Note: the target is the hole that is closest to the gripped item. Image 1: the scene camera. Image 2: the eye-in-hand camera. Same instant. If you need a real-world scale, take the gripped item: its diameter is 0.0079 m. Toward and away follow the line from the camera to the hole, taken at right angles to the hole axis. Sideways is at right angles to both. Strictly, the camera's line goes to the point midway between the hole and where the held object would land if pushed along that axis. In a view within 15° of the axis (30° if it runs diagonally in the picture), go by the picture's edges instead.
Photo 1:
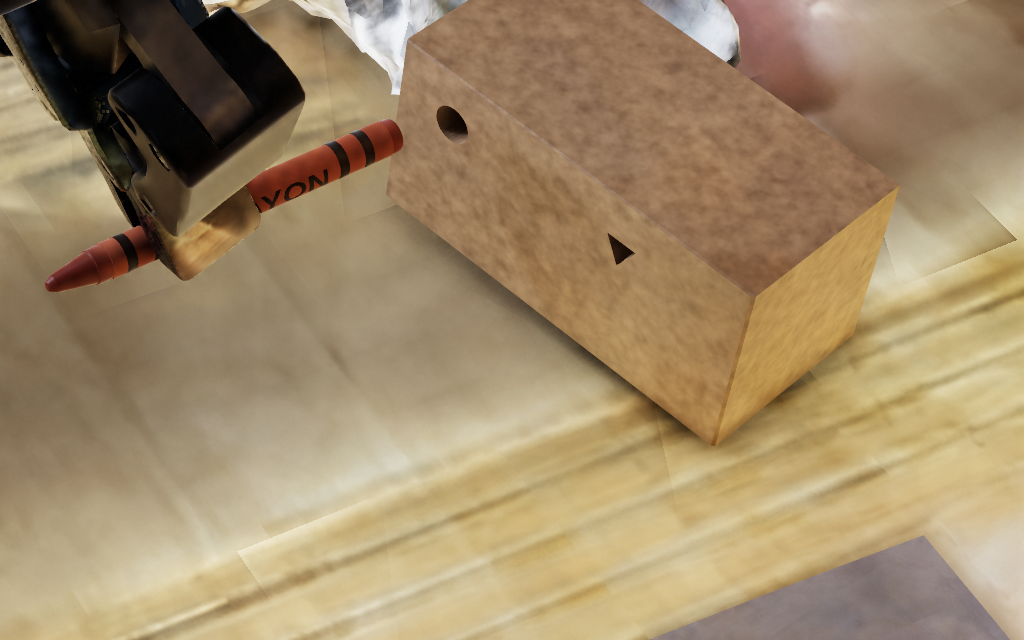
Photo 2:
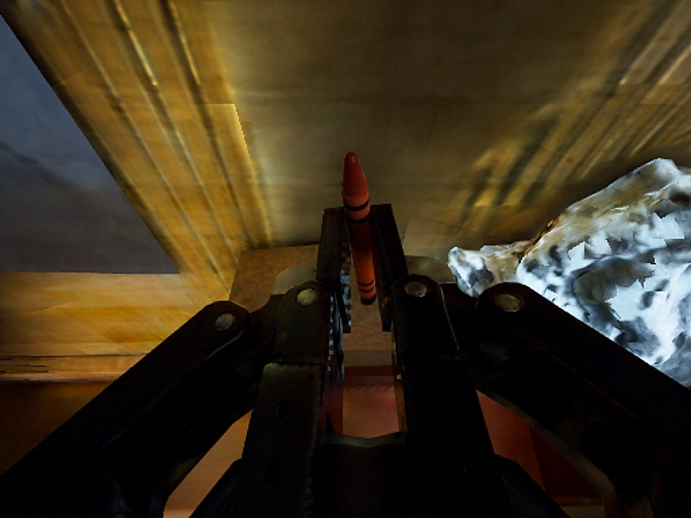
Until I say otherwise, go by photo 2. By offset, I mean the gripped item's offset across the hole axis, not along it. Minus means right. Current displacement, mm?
-1.1 mm
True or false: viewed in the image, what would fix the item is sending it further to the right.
False
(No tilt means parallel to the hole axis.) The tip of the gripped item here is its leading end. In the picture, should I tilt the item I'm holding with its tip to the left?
No
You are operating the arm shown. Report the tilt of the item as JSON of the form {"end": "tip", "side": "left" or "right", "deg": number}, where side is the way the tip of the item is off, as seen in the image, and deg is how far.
{"end": "tip", "side": "left", "deg": 9.3}
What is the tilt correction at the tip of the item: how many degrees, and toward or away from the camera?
4.9° toward the camera
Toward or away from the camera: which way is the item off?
Toward the camera
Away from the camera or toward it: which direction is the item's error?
Toward the camera.
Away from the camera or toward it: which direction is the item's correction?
Away from the camera.
